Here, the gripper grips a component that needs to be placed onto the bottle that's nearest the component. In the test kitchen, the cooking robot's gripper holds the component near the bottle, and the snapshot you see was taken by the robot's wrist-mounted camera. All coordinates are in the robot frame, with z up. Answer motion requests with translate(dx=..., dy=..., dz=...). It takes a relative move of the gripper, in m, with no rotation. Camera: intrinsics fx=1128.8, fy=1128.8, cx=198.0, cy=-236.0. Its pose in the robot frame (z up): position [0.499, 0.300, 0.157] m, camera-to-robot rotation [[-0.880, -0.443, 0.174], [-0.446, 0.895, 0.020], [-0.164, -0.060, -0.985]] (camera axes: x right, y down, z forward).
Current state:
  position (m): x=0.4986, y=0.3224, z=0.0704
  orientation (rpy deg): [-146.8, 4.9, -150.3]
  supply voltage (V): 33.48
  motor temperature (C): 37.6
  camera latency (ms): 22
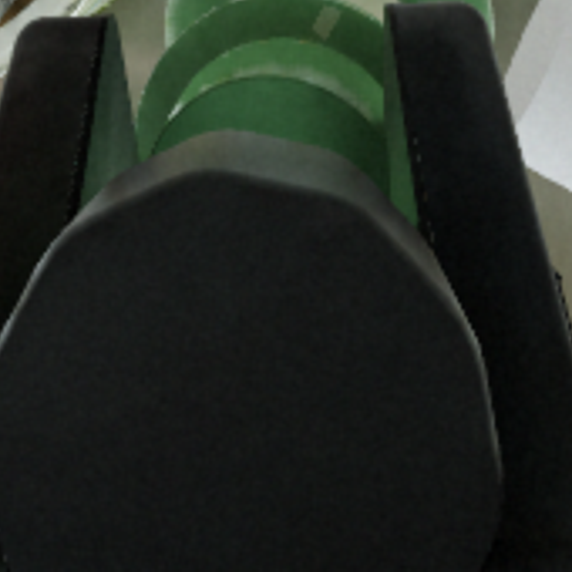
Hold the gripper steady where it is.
translate(dx=0.0000, dy=0.0000, dz=0.0000)
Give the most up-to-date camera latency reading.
22 ms
